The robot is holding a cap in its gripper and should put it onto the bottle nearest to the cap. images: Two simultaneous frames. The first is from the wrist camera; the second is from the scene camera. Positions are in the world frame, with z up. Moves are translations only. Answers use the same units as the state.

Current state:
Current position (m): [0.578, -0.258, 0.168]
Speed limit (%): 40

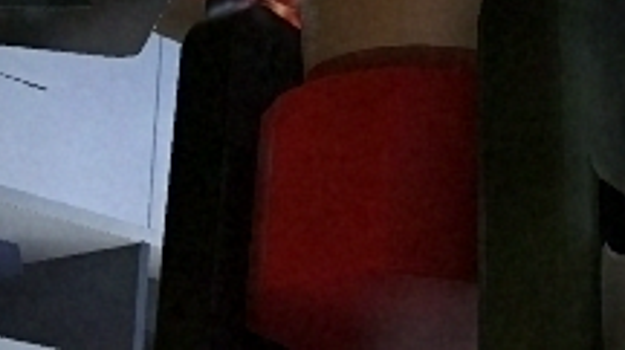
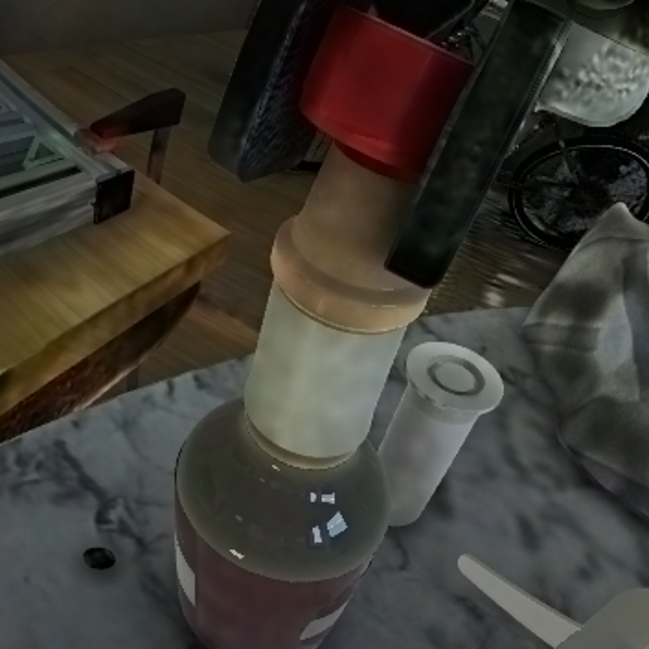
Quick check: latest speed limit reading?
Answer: 40%
